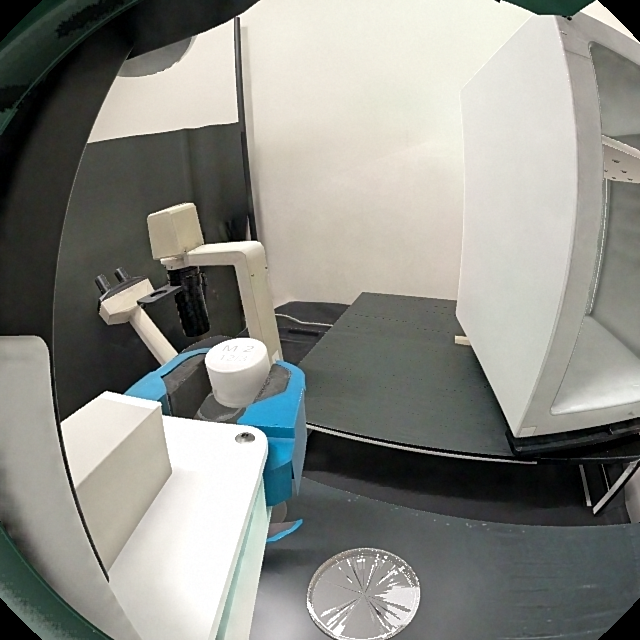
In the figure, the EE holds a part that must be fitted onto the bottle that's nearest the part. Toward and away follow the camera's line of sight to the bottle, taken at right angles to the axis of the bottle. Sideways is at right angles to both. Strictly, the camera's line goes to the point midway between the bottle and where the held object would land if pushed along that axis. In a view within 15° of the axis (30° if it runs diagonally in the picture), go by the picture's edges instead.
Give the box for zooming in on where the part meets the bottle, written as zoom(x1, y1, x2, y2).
zoom(180, 320, 340, 480)
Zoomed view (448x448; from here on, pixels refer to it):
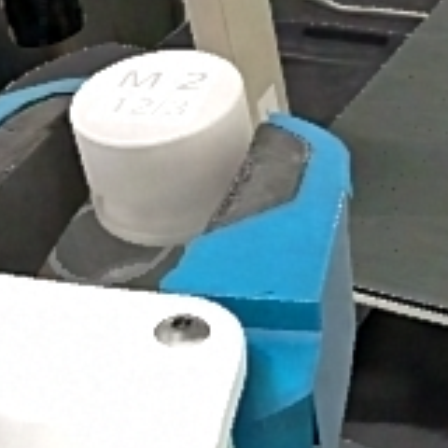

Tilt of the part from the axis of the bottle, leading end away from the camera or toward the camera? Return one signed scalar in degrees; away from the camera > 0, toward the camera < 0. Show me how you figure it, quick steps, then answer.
If it were straight, the part would be seen about 54° from end-on
It's seen about 54° from end-on
Its top leans 54 - 54 = 0°
So: 0

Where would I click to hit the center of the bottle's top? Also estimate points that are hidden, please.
(112, 238)

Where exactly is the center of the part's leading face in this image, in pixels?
(177, 188)

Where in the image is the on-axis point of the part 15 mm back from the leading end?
(165, 136)

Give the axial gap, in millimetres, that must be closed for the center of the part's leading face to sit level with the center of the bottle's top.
15.6 mm

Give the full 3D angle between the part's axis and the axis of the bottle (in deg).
1
